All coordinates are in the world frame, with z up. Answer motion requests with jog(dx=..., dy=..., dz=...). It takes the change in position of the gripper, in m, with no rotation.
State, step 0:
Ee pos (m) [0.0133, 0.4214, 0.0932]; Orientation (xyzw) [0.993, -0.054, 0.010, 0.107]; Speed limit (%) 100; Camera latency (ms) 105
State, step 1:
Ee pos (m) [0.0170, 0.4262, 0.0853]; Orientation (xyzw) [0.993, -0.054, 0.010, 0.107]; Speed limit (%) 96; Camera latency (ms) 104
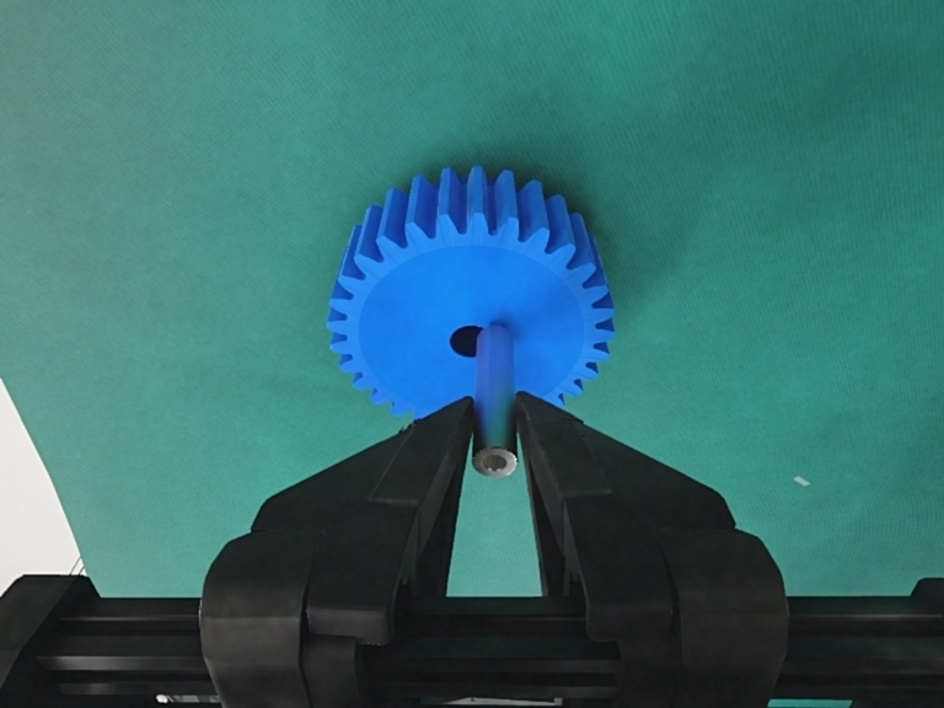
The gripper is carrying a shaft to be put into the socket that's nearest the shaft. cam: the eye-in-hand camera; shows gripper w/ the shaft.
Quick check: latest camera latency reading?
104 ms
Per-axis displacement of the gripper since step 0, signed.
[0.0037, 0.0048, -0.0079]
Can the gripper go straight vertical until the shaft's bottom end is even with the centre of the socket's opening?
jog(dx=0.0000, dy=0.0000, dz=-0.0040)
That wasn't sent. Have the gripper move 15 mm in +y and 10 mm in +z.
jog(dx=0.0000, dy=0.0150, dz=0.0100)
